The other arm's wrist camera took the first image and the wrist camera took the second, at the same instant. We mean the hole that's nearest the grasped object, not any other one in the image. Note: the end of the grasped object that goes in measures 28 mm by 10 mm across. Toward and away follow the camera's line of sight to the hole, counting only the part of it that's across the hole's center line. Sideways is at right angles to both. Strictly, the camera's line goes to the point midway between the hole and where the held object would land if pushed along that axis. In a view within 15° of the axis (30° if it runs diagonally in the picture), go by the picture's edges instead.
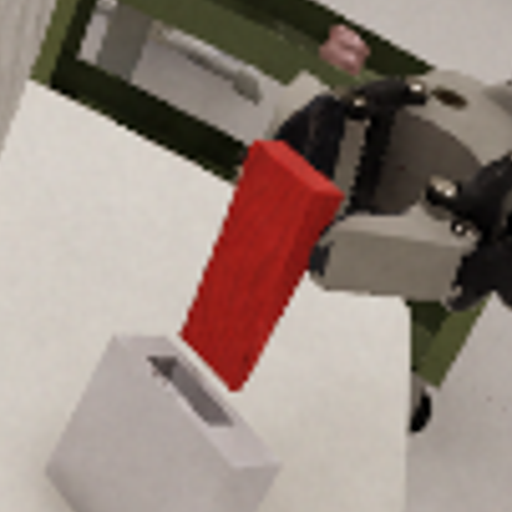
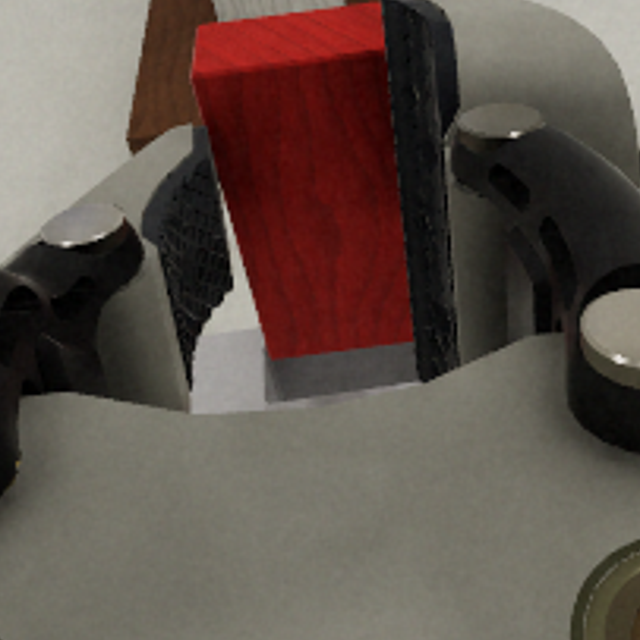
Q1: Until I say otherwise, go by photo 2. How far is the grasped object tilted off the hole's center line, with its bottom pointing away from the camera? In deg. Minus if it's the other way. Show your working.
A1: Bottom at (343, 342)
50 mm back along its center line: (306, 134)
If it were straight, that would be at (303, 140)
The difference has a component of 5.2 px further from the camera
At about 4.07 px/mm, that's 5.2 / 4.07 = 1.3 mm
Its top leans asin(1.3 / 50) = 1° that way, so its bottom points nearer to the camera
Answer: -1
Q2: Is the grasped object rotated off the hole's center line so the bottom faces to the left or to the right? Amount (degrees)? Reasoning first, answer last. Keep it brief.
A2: Bottom at (343, 342)
50 mm back along its center line: (306, 134)
If it were straight, that would be at (303, 140)
The difference has a component of 4.6 px to the right
At about 6.51 px/mm, that's 4.6 / 6.51 = 0.7 mm
Its top leans asin(0.7 / 50) = 1° that way, so its bottom points to the left
Answer: 1° left
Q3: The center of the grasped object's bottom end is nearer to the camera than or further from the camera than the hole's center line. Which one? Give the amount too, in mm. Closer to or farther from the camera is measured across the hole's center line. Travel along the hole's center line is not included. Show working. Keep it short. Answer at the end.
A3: Photo 2: bottom at (343, 342), hole at (345, 360)
Photo 1: bottom at (208, 364), hole at (191, 390)
Let g be the gap along the axis, d the offset away from photo 2's camera, and s the offset to the right in photo 2
s ≈ 0.4 mm
In photo 2 it looks 3.4 mm out along the axis: 0.6 g + 0.8 d = 3.4
In photo 1 it looks 9.5 mm out along the axis: 0.91 g - 0.35 d + 0.21 s = 9.5
Solving: g = 9.3 mm, d = -2.7 mm
Answer: 2.7 mm nearer
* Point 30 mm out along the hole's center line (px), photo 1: (233, 307)
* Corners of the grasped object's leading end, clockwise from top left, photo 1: (176, 335), (187, 336), (241, 393), (230, 393)
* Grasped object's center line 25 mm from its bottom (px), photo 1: (242, 294)
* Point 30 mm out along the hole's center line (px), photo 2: (324, 257)
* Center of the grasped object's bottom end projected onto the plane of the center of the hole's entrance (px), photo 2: (349, 371)
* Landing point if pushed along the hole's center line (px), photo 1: (195, 389)
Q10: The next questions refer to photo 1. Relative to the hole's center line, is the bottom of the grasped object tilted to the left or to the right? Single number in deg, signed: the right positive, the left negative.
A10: +1
